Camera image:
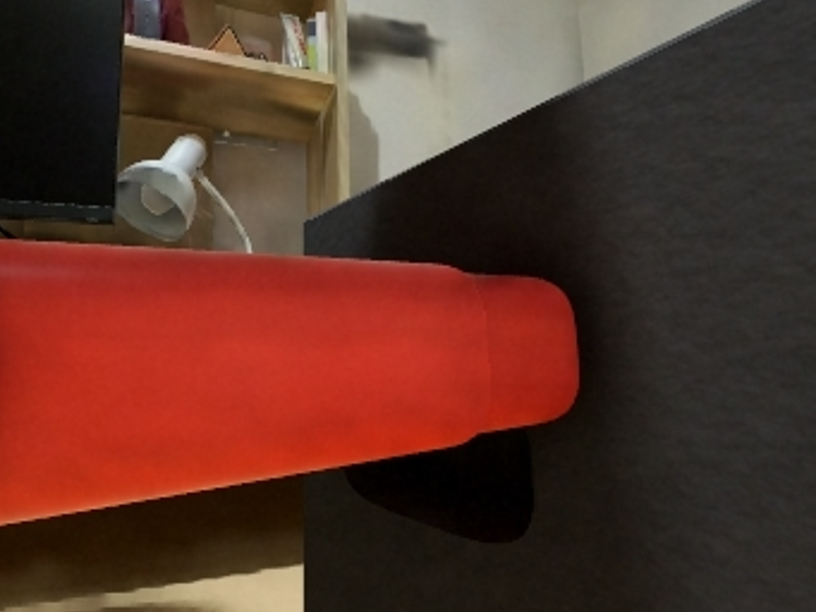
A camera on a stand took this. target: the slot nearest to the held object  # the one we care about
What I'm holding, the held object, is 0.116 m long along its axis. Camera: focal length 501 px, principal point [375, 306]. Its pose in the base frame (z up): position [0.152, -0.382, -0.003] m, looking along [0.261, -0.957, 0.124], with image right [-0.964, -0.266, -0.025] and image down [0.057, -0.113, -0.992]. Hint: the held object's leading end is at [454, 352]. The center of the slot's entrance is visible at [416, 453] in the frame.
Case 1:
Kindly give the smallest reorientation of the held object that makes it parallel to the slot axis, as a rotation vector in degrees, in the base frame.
[2, -1, 5]

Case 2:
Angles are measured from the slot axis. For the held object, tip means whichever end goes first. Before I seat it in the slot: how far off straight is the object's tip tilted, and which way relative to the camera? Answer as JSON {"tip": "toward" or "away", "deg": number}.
{"tip": "toward", "deg": 6}

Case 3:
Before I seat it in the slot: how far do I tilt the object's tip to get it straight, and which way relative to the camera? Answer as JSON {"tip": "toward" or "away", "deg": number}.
{"tip": "away", "deg": 6}

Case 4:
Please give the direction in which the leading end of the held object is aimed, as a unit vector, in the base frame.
[-0.69, -0.72, 0.04]

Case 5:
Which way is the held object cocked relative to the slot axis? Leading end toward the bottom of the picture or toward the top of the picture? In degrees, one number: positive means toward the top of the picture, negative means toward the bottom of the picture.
1

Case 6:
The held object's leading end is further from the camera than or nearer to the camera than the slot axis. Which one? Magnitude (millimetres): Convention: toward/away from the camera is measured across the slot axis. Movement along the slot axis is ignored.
nearer, 13.3 mm

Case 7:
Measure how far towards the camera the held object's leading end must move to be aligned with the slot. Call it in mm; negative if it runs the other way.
-13.3

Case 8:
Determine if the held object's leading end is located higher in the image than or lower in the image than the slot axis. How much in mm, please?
higher, 14.1 mm

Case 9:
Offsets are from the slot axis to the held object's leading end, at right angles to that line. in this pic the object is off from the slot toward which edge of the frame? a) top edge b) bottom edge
a

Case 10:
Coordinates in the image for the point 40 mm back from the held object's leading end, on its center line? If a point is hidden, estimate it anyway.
[134, 368]

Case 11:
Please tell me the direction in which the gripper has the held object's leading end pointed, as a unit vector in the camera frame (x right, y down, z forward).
[0.85, 0.01, 0.52]

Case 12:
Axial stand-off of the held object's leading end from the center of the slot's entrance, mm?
2.6 mm

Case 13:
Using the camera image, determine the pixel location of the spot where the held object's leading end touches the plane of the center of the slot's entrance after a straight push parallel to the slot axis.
[467, 352]

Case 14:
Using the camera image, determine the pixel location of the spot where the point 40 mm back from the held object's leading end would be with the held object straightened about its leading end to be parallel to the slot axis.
[141, 352]

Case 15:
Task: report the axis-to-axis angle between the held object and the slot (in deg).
6°
